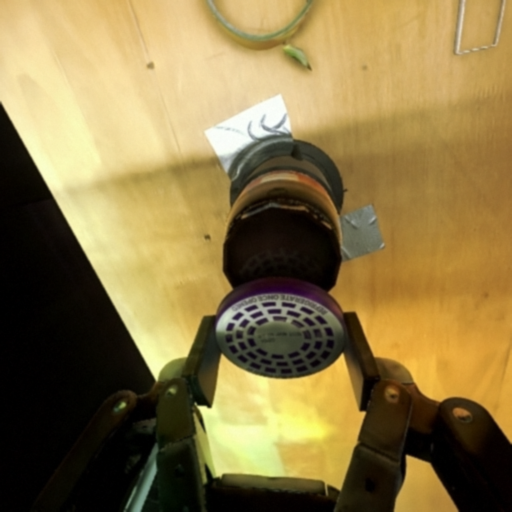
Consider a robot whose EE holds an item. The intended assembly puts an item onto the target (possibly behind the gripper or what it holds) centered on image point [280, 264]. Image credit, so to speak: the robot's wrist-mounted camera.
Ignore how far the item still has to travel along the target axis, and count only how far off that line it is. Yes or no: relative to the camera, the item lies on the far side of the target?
Yes
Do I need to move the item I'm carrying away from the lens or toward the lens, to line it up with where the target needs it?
I need to move it toward the lens.
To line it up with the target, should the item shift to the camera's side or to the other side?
the camera's side
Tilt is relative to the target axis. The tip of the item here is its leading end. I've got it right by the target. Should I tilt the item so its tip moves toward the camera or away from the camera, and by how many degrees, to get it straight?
Tip away from the camera, 7°
